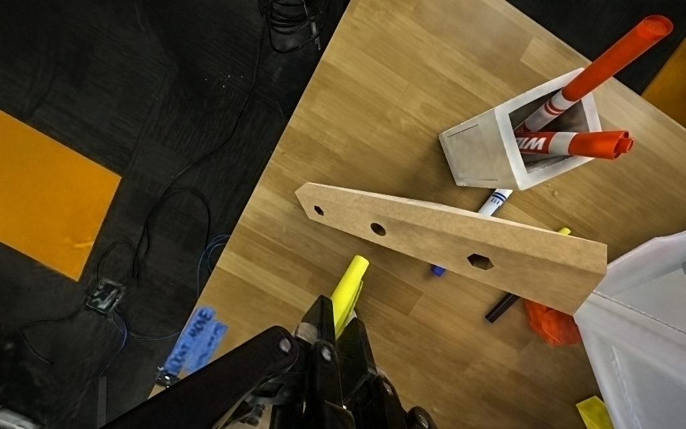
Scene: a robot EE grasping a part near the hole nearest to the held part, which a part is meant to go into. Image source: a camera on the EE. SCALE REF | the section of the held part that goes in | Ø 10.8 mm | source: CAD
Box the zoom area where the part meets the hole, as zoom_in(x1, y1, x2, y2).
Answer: zoom_in(290, 190, 420, 320)
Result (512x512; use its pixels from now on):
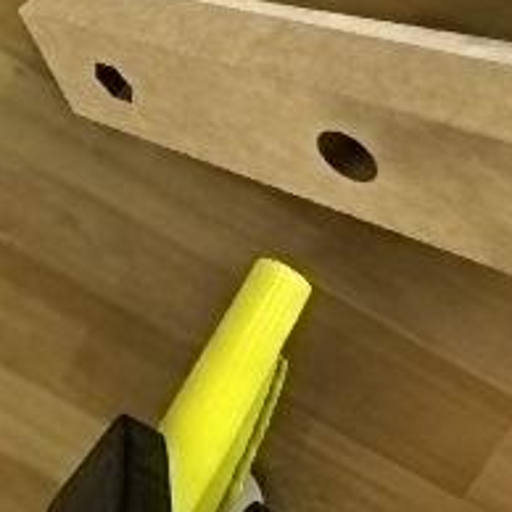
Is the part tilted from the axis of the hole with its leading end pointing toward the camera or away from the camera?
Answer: toward
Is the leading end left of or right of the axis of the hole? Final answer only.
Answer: right
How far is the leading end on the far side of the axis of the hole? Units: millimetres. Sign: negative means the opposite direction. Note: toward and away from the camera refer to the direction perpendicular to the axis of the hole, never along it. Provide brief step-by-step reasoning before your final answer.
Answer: Leading end at (284, 274), hole at (346, 156)
Gap along the axis ≈ 31.0 mm
Pushed straight in, it lands at (374, 155)
Its miss has a component of 17.6 px toward the camera
Scale that way ≈ 2.7 px/mm
Offset = 17.6 / 2.7 = 6.5 mm
Answer: -6.5
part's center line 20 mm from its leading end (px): (228, 377)
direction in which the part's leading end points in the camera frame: [0.51, -0.76, 0.41]
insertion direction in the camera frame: [0.60, -0.64, 0.48]
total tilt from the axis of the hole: 9 deg
